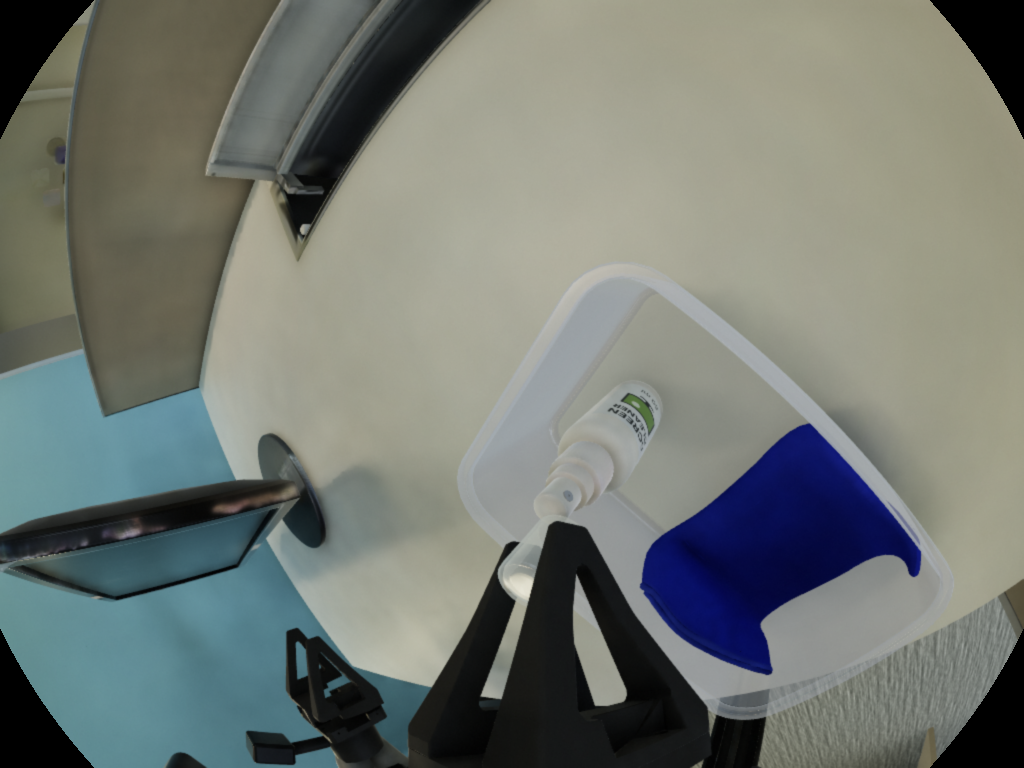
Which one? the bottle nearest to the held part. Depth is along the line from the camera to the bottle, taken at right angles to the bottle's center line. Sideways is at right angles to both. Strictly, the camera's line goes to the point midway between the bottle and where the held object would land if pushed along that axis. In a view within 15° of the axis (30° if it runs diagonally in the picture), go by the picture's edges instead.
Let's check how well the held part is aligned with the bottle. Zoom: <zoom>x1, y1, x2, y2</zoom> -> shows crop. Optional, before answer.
<zoom>470, 470, 640, 640</zoom>
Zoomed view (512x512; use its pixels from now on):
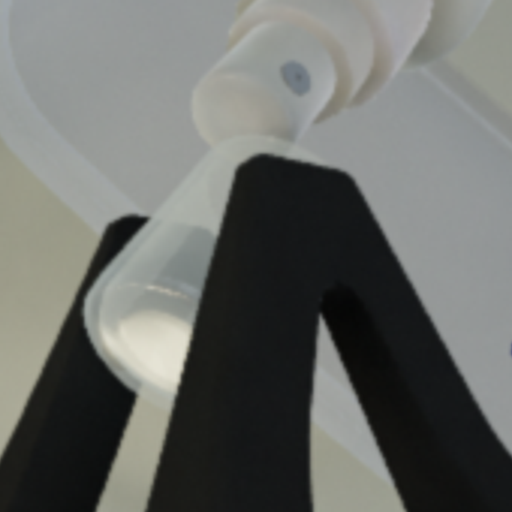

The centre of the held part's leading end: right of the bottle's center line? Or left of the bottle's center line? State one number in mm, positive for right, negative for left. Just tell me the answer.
+10.2

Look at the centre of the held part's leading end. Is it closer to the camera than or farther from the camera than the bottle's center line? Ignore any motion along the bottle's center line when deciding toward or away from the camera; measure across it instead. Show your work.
Leading end at (281, 206), bottle at (239, 122)
Gap along the axis ≈ 2.4 mm
Pushed straight on, it lands at (289, 194)
Its miss has a component of 26.0 px farther from the camera
Scale that way ≈ 6.21 px/mm
Offset = 26.0 / 6.21 = 4.2 mm
Final answer: Farther

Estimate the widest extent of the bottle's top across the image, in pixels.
112

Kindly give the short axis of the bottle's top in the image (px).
84

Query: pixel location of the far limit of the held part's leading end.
(241, 249)

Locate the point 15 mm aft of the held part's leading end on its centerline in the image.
(220, 285)

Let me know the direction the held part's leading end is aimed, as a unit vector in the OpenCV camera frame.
[0.53, -0.30, 0.79]

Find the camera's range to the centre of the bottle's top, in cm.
14.1 cm

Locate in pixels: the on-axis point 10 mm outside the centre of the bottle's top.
(199, 166)

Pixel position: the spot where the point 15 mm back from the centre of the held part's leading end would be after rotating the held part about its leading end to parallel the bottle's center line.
(223, 280)

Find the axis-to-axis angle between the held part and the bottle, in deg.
4

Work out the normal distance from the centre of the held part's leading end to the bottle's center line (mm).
11.0
